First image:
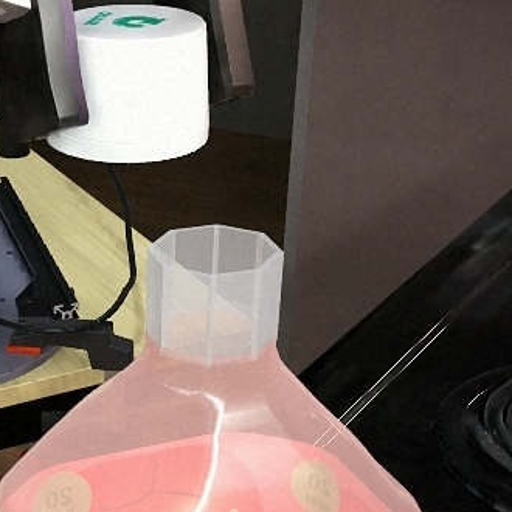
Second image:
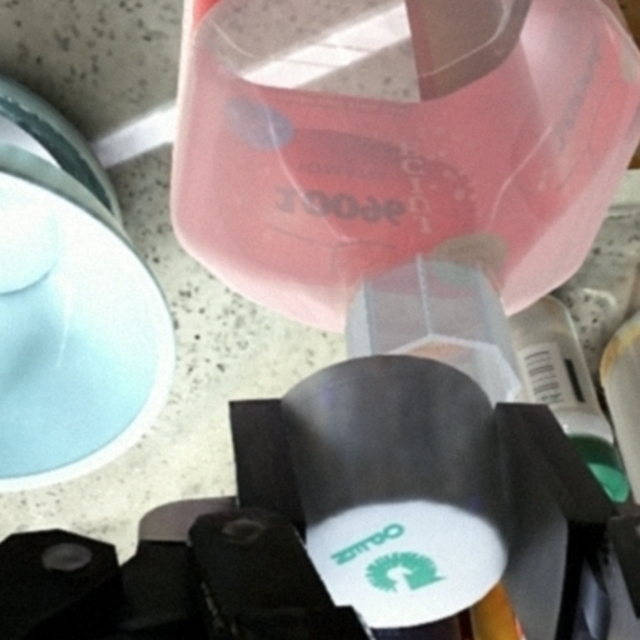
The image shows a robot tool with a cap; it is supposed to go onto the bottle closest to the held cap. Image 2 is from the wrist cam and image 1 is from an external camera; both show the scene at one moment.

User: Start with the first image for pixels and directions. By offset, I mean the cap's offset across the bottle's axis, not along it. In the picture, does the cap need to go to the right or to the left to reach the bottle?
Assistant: It needs to go to the right.
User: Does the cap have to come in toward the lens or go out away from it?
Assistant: in
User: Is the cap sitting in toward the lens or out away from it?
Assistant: out
